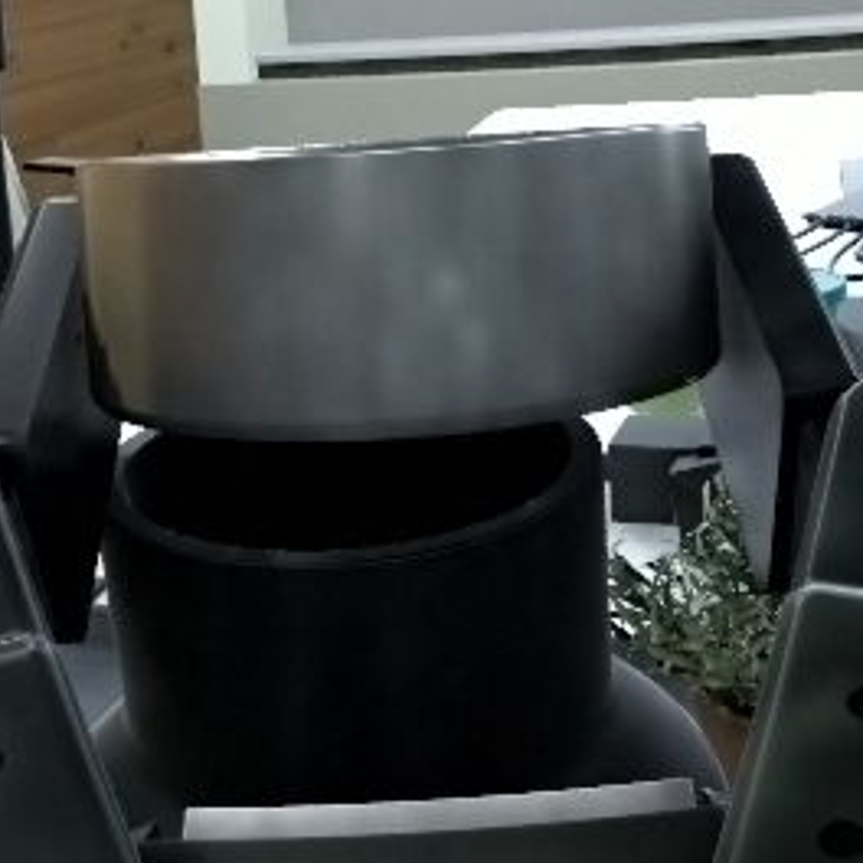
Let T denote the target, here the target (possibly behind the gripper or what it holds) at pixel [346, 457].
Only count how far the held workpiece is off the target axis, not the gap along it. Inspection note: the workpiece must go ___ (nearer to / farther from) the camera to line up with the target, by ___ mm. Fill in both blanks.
Farther from, 6 mm
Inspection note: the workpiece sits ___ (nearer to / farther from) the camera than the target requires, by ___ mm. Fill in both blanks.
Nearer to, 6 mm
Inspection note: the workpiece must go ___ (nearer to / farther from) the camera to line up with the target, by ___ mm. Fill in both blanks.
Farther from, 6 mm
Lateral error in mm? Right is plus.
6 mm
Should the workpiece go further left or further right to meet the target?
left
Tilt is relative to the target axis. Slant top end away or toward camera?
toward
